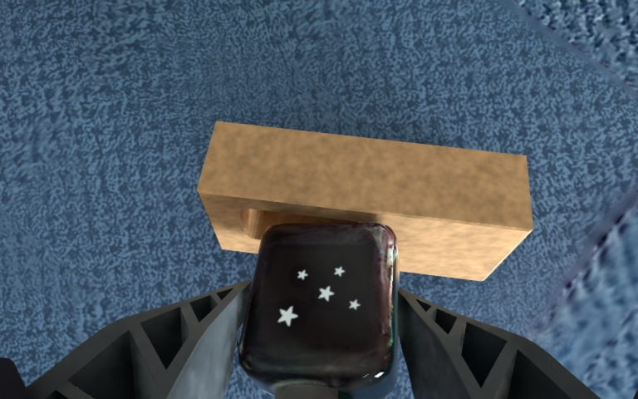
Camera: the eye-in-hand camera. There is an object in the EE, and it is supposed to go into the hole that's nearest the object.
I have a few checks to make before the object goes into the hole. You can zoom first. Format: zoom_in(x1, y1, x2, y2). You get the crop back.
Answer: zoom_in(180, 59, 520, 399)
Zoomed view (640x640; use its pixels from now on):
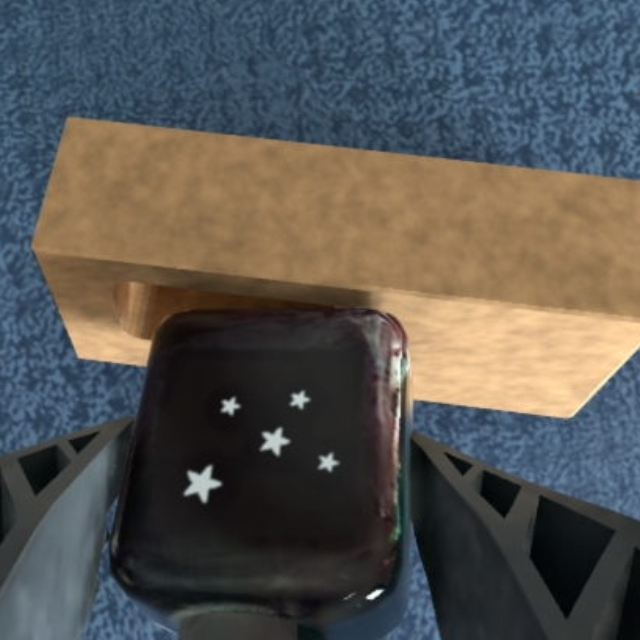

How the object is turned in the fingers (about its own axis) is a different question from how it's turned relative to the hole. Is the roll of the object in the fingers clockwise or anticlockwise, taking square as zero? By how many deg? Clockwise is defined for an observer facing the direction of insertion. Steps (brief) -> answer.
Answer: Across its leading end, its midline runs from [173, 343] to [406, 342]
Square in the fingers, that would run from [169, 330] to [405, 356]
So it's rolled about 12° anticlockwise
So: anticlockwise, 12°

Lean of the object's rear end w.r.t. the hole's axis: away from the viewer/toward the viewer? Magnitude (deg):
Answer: toward, 7°

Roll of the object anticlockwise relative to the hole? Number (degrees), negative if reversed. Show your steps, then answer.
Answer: Across its leading end, its midline runs from [173, 343] to [406, 342]
Matched to the hole, that would run from [169, 329] to [405, 356]
So it's rolled about 13° anticlockwise
So: 13

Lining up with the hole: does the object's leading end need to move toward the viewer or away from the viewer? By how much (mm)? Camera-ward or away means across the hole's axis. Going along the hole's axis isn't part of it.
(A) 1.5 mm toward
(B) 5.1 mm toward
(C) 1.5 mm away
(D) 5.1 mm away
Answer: D

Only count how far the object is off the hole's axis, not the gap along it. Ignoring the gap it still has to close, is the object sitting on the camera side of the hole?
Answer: Yes

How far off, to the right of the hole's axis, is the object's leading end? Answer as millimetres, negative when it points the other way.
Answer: 7.5

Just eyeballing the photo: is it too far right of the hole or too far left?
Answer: It's too far right.

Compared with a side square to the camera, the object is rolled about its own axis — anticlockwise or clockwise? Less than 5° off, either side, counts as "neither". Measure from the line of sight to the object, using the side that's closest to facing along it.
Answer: anticlockwise

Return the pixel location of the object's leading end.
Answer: [286, 342]

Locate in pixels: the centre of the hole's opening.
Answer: [235, 324]

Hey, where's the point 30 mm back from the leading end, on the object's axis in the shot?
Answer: [262, 559]

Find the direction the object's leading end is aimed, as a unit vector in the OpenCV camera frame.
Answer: [0.11, -0.81, 0.58]

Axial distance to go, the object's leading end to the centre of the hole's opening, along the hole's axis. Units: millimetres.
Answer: 4.0 mm

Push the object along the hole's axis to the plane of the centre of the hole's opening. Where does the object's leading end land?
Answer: [289, 316]

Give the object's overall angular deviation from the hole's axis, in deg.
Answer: 7°
